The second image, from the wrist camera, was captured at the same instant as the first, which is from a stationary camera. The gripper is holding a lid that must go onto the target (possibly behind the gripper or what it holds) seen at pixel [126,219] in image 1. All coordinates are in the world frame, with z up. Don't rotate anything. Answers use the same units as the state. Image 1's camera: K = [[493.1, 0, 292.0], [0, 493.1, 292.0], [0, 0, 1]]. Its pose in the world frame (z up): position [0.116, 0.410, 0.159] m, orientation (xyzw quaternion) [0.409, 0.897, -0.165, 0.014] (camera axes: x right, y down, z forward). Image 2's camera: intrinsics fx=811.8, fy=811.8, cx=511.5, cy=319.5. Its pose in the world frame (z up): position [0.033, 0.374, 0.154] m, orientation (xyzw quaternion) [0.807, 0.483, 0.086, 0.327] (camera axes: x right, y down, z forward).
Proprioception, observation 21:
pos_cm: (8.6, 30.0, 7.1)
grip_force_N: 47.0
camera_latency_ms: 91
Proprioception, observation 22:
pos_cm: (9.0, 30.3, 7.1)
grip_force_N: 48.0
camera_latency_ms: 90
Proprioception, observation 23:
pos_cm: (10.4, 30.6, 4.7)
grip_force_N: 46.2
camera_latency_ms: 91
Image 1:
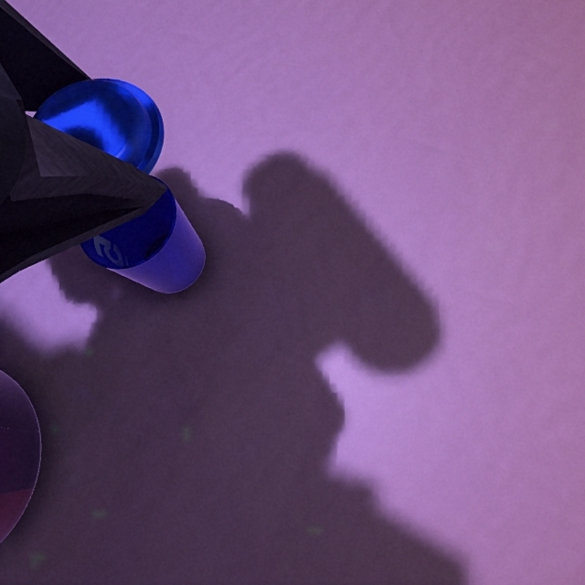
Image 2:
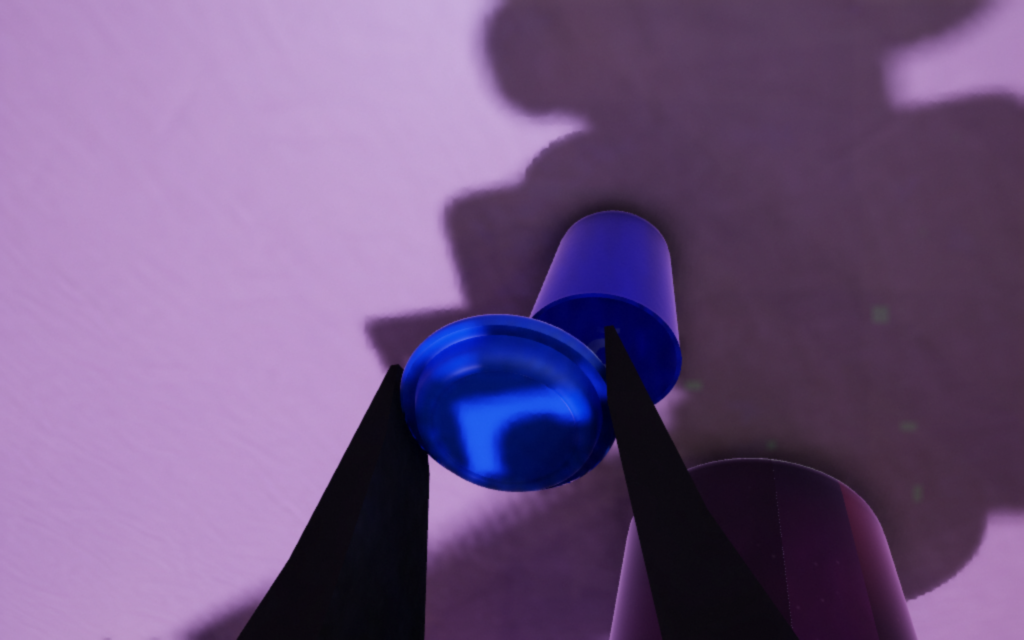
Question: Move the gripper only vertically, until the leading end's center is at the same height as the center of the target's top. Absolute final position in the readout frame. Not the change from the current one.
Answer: (10.4, 30.6, 3.0)

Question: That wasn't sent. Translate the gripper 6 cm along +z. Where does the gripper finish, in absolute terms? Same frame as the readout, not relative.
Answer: (10.4, 30.6, 10.7)
